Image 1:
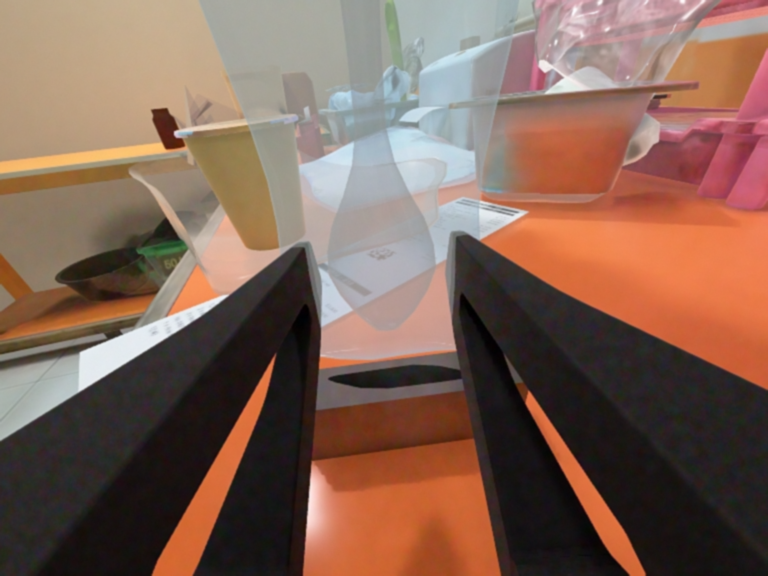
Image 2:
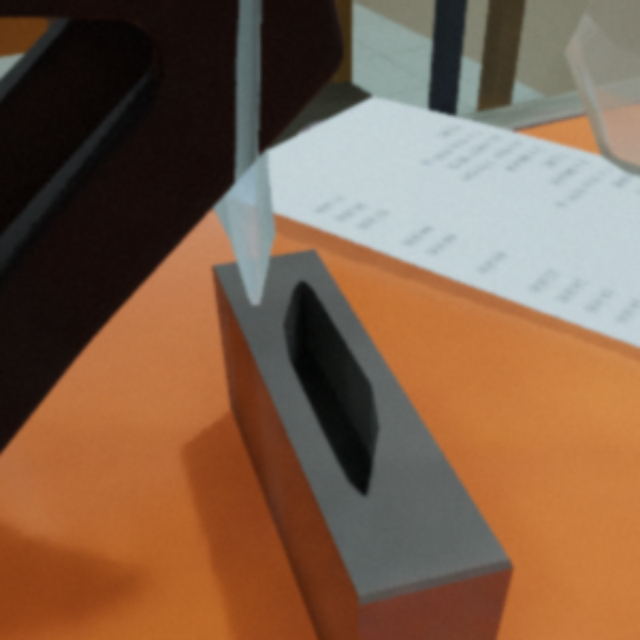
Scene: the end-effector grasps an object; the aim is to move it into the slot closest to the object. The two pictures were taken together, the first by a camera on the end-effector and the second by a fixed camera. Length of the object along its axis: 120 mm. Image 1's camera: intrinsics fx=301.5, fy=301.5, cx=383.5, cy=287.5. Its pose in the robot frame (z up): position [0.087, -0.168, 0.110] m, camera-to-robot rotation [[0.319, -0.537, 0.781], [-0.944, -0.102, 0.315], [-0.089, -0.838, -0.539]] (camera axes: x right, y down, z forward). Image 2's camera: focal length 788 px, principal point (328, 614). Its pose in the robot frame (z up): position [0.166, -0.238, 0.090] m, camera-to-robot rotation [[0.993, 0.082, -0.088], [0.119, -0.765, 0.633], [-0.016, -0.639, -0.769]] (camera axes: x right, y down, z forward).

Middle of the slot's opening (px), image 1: (401, 376)
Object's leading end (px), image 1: (389, 353)
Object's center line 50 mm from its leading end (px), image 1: (372, 154)
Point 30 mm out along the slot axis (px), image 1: (395, 305)
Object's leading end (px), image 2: (228, 204)
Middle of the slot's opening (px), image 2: (329, 372)
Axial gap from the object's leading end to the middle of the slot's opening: 22 mm
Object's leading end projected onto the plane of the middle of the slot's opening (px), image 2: (247, 372)
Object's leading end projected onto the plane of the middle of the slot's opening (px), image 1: (394, 404)
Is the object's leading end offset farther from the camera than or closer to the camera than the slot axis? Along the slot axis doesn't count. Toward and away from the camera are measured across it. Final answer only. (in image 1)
Closer
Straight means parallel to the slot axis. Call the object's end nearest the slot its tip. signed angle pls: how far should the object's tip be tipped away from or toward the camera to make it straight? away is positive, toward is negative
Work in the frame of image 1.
+2.6°
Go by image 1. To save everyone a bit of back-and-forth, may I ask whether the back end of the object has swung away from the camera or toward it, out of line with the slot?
Away
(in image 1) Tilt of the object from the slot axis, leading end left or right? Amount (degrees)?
Left, 1.2°
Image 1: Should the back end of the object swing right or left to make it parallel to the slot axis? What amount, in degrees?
Left, 1.2°
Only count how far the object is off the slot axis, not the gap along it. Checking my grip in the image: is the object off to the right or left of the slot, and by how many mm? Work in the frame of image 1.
Left, 3 mm
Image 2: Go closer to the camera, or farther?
Closer.
